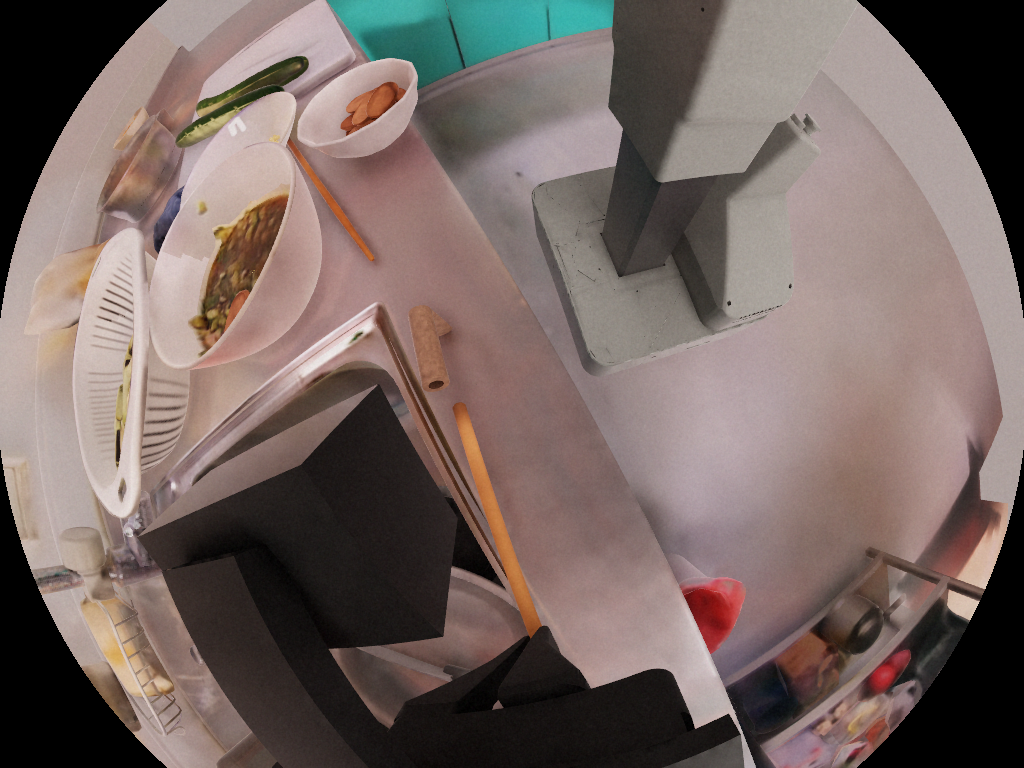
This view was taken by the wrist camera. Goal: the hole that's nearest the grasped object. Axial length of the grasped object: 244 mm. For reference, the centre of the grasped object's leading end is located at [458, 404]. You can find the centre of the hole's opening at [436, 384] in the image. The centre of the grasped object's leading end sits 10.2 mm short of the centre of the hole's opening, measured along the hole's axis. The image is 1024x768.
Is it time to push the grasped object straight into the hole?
No. Move the grasped object 8 mm left and 7 mm towards the camera. Then slide it straight in.
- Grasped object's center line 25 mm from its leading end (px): [472, 450]
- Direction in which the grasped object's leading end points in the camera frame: [-0.32, -0.85, 0.42]
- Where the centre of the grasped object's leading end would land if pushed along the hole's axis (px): [453, 387]
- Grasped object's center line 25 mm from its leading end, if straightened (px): [471, 450]
